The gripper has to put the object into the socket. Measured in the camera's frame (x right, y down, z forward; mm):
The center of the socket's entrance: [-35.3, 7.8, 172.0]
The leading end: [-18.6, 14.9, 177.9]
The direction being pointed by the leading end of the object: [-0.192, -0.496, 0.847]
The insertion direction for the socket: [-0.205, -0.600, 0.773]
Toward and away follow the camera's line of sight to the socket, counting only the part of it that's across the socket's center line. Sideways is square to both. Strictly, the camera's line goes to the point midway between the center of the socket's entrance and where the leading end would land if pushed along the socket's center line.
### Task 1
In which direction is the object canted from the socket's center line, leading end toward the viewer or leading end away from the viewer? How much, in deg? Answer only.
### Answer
7° away
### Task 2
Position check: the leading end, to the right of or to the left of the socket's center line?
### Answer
Right
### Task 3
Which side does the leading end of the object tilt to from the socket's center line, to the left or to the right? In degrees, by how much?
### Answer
1° right
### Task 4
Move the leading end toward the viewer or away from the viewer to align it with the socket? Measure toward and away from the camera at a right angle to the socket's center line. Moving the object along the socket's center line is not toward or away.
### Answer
Toward
